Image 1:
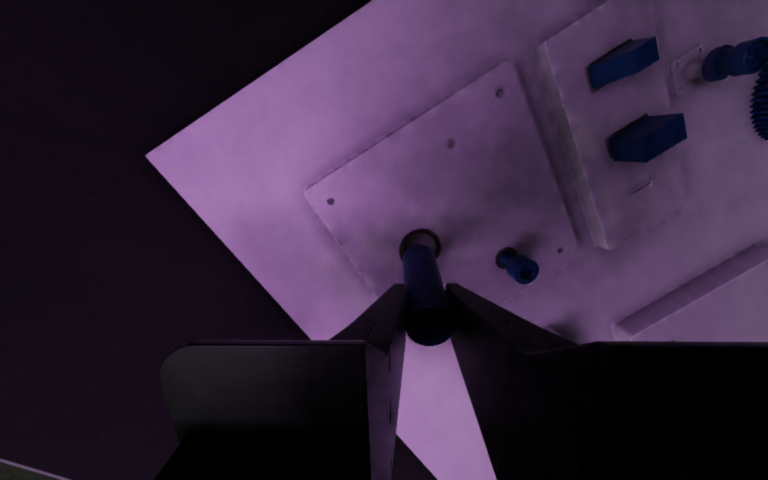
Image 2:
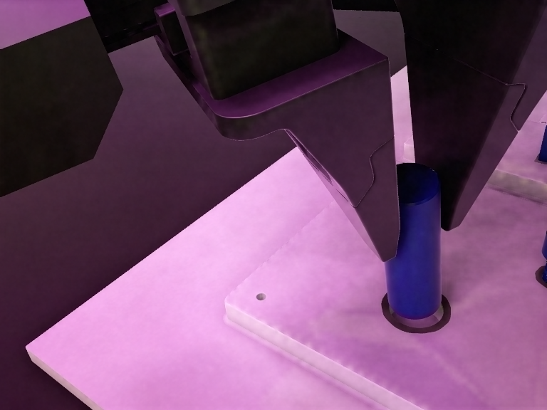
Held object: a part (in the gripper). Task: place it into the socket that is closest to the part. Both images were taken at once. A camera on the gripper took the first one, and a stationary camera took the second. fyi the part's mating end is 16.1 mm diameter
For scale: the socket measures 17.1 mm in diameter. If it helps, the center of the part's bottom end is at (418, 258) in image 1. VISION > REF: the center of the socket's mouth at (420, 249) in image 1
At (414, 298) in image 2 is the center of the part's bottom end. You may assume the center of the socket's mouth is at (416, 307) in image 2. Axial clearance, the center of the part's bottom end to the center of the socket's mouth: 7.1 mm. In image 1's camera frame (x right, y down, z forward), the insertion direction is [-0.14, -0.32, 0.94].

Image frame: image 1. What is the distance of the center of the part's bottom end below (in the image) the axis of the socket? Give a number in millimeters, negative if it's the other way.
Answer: 2.2
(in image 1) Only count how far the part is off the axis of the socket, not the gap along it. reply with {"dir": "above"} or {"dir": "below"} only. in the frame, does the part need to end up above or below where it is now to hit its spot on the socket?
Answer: {"dir": "above"}
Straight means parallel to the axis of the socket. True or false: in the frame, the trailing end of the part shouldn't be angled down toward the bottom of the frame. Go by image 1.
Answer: True
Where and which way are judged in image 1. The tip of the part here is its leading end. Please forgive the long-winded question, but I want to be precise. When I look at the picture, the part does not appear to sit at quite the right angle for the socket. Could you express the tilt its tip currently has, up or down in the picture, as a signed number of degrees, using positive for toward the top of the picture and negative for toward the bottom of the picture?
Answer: +5°
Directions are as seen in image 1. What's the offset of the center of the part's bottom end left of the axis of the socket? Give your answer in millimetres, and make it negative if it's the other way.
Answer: 2.5
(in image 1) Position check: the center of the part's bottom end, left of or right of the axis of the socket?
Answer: left
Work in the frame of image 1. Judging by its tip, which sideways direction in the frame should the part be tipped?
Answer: Left
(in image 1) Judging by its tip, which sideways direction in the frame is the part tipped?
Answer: Right
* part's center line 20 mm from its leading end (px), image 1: (422, 280)
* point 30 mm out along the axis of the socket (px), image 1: (438, 274)
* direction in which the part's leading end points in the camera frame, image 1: [0.03, -0.40, 0.91]
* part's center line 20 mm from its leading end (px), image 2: (412, 257)
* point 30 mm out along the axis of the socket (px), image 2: (423, 234)
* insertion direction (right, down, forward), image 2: [0.07, 0.81, 0.58]
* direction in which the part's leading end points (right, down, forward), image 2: [0.20, 0.70, 0.68]
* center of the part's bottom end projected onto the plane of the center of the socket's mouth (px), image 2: (412, 314)
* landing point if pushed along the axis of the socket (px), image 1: (415, 253)
